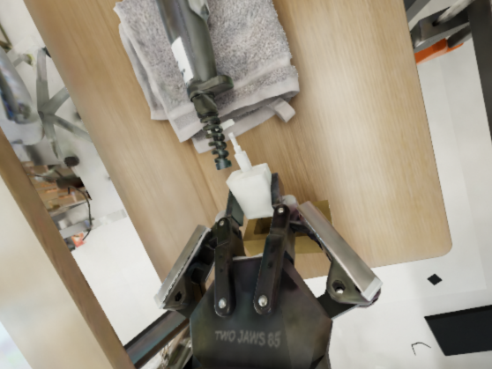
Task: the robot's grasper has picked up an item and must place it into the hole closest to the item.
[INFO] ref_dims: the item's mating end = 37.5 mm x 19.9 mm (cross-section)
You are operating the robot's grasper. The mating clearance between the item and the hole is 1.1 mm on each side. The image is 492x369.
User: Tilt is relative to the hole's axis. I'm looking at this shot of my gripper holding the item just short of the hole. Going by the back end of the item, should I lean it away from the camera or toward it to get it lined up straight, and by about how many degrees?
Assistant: Toward the camera, 2°
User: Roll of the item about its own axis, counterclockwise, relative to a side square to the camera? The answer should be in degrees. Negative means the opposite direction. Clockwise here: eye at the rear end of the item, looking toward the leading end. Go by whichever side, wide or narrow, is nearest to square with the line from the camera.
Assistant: -29
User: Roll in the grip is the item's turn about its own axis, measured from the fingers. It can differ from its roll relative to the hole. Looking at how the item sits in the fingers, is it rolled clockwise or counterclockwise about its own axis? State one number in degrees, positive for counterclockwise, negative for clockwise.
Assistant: -7
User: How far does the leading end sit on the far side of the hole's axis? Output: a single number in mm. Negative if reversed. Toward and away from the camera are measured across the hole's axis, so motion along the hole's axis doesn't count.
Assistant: 2.4
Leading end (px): [268, 216]
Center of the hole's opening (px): [271, 224]
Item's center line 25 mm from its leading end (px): [259, 198]
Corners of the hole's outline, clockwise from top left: [257, 219], [290, 214], [289, 231], [252, 234]
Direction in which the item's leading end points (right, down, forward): [0.38, 0.80, 0.47]
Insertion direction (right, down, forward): [0.38, 0.78, 0.49]
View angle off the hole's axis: 46 degrees
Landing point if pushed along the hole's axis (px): [271, 223]
